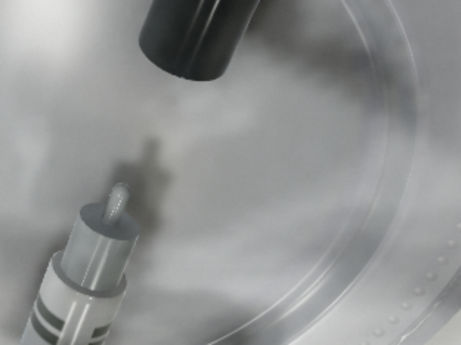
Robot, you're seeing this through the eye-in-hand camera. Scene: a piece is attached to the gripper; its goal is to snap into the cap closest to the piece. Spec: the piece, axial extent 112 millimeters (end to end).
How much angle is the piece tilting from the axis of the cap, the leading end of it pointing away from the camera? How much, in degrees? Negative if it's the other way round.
15

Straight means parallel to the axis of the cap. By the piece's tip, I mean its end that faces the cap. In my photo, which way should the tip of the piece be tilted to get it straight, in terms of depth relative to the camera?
Toward the camera

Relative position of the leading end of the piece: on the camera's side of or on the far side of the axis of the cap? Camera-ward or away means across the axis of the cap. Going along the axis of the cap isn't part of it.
Camera's side
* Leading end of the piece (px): (124, 184)
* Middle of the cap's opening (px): (182, 51)
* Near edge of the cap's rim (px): (173, 74)
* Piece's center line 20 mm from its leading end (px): (88, 275)
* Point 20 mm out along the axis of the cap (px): (143, 142)
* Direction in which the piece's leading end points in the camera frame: [0.31, -0.86, -0.41]
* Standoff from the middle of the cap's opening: 25.6 mm
